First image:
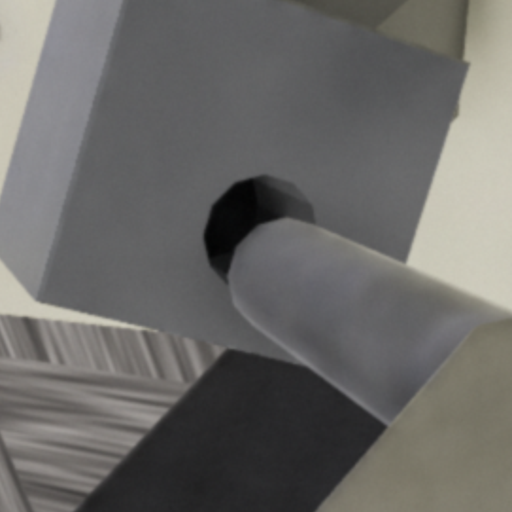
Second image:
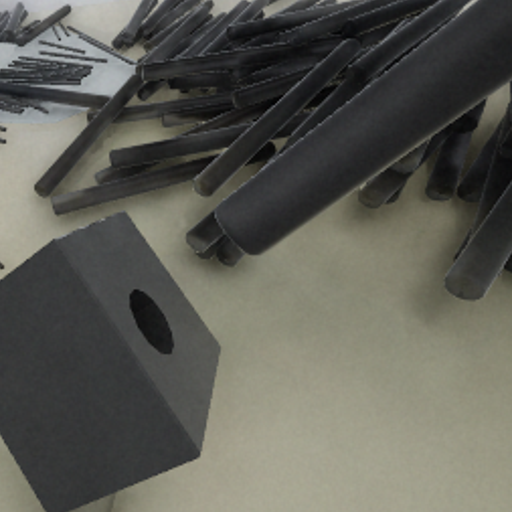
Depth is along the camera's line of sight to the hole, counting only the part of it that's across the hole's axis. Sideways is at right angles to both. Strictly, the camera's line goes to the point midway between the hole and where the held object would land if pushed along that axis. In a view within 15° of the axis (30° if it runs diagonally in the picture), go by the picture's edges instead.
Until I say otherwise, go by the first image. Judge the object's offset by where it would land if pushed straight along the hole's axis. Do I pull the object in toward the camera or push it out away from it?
Push it out away from the camera, 5.3 mm.
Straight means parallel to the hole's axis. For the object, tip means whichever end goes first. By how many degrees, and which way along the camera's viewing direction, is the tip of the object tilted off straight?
4.5° away from the camera
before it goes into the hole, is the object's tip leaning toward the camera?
no
